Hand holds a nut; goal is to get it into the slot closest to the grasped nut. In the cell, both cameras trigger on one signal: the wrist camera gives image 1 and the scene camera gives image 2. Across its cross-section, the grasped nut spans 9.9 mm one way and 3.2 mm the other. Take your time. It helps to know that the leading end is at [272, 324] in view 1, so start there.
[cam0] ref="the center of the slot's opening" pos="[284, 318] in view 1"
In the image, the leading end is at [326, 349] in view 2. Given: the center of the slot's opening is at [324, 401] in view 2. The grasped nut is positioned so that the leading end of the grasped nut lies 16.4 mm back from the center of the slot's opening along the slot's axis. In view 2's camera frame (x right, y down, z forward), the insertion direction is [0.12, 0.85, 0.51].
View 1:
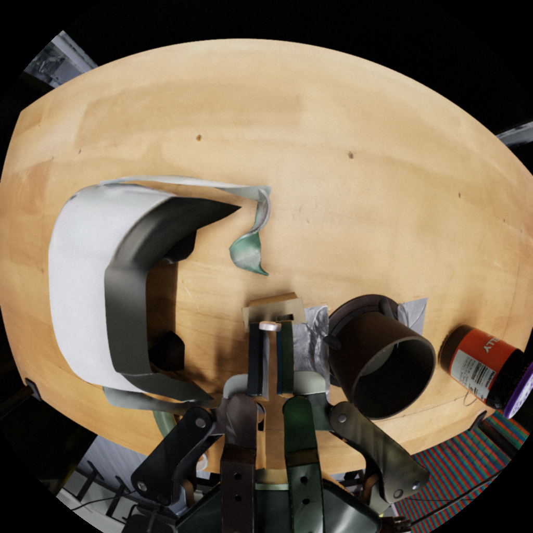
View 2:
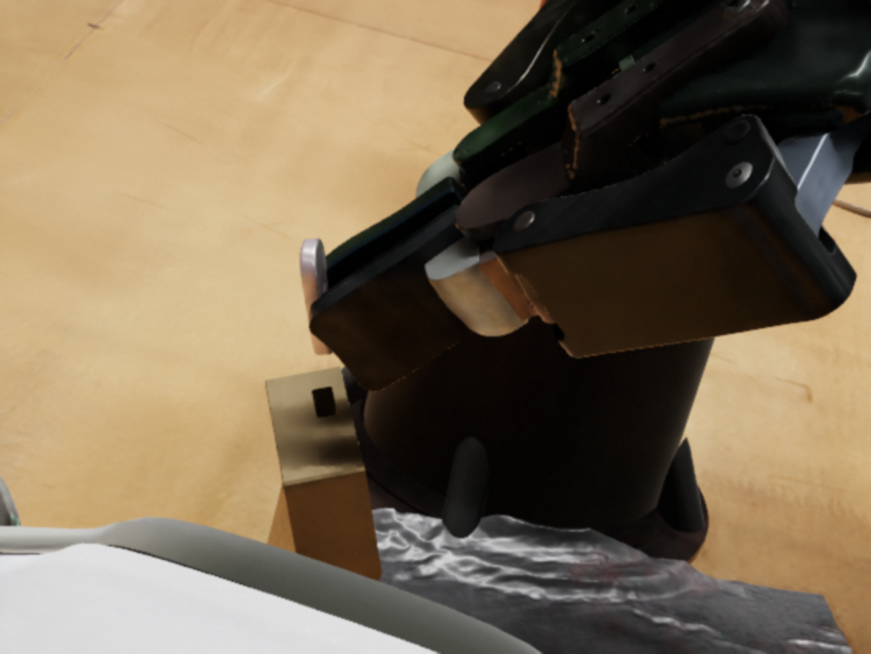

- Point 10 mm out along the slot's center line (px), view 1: [284, 318]
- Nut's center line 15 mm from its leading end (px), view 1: [270, 326]
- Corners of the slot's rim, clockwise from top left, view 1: [275, 316], [293, 313], [294, 320], [276, 323]
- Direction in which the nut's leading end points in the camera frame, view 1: [0.09, 0.22, 0.97]
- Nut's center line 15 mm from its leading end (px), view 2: [316, 284]
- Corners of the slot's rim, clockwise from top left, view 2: [311, 389], [331, 386], [338, 414], [317, 418]
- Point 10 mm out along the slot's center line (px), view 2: [317, 360]
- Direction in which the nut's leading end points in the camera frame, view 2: [0.11, 0.85, 0.51]
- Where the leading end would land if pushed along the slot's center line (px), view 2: [338, 418]
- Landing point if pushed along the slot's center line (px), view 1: [274, 323]

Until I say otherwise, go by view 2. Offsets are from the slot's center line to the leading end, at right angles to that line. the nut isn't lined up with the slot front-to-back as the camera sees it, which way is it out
forward, toward the camera

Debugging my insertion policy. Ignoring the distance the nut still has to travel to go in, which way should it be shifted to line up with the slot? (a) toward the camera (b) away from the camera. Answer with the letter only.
b

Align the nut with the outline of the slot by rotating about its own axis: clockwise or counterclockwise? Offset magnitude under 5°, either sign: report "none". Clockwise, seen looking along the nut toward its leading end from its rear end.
Counterclockwise

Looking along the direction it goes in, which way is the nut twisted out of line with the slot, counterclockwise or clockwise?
It's twisted 16° clockwise out of line.

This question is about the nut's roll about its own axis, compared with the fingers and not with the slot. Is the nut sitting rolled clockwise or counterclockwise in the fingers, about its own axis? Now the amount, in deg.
10° clockwise

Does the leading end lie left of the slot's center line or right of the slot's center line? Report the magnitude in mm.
2 mm right

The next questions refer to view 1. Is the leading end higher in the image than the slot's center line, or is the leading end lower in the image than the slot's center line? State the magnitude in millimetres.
3 mm lower

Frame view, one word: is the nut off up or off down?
down
